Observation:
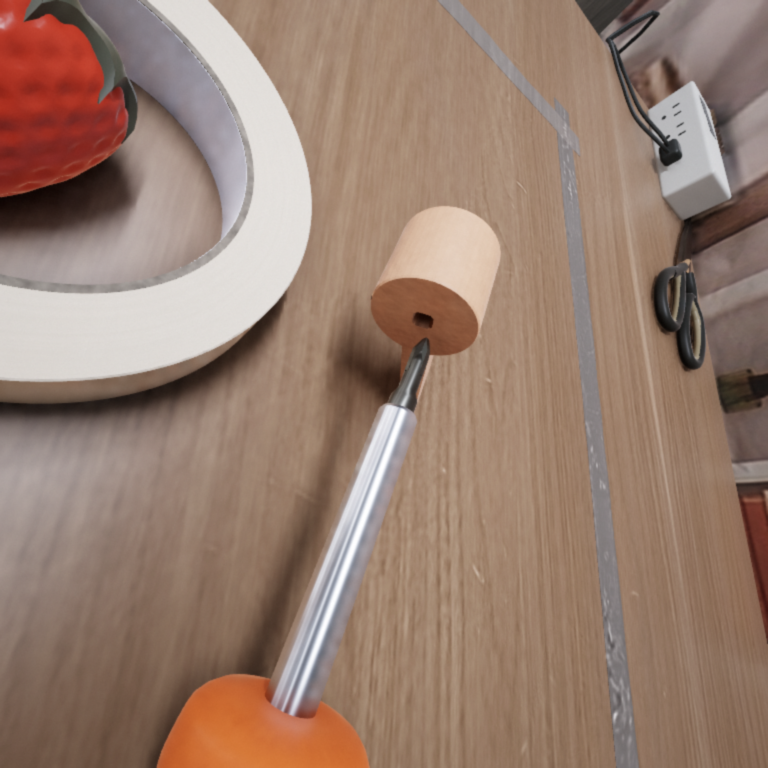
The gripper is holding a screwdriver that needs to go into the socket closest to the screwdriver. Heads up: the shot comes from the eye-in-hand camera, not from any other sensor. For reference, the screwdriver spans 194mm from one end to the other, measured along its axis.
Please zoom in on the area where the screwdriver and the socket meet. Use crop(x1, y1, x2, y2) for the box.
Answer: crop(300, 230, 510, 440)
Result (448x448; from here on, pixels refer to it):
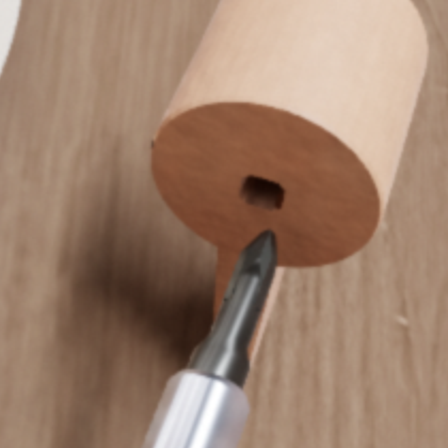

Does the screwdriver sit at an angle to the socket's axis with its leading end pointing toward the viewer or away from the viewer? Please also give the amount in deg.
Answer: Toward, 3.9 degrees

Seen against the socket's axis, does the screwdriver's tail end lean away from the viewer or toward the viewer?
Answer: Away

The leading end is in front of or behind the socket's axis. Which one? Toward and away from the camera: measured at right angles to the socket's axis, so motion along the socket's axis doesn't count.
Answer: In front

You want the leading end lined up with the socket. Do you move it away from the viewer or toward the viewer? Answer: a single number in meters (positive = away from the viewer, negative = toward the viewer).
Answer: 0.003

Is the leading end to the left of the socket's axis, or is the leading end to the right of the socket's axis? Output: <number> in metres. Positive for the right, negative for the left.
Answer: 0.002

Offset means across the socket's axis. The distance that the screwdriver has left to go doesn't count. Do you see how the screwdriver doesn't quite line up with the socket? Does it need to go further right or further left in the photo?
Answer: It needs to go further left.

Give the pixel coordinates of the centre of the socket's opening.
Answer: [261, 193]

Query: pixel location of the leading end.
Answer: [269, 232]

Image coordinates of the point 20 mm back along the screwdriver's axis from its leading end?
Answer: [207, 396]

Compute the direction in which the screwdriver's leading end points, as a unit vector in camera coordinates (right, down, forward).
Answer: [0.35, -0.84, 0.41]

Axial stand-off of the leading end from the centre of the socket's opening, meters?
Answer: 0.007 m

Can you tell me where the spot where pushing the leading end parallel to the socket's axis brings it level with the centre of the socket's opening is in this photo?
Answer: [287, 183]
